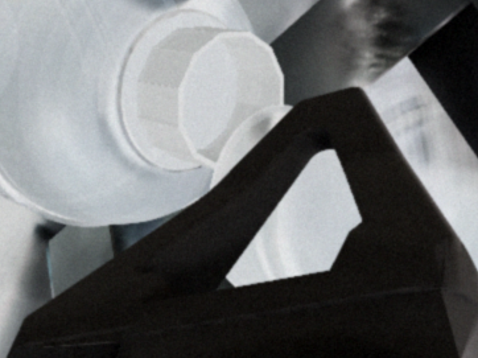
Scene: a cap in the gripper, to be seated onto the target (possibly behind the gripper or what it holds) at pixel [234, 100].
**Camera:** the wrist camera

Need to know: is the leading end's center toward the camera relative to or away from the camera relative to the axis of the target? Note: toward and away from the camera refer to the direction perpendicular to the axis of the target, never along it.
Toward
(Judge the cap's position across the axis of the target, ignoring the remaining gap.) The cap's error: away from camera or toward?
Toward the camera.
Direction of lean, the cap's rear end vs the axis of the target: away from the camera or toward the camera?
Away
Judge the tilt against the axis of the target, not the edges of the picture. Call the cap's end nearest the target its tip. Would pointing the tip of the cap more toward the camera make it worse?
Yes
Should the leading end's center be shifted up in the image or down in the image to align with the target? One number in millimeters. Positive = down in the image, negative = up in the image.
-20.3
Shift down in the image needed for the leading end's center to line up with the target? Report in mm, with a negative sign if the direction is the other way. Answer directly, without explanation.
-20.3
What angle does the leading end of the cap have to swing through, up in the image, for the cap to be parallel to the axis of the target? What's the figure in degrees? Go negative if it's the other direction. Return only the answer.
4.6
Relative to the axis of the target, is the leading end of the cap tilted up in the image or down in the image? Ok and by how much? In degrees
Down, 4.6 degrees
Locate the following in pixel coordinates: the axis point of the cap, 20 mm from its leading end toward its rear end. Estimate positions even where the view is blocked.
[348, 213]
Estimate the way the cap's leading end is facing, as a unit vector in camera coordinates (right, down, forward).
[-0.71, -0.03, 0.70]
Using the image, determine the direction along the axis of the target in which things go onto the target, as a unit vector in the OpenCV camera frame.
[-0.66, -0.09, 0.75]
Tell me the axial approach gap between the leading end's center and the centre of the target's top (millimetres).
30.1 mm
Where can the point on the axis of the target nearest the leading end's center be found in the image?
[319, 117]
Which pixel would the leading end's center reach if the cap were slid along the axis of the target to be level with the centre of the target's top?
[194, 173]
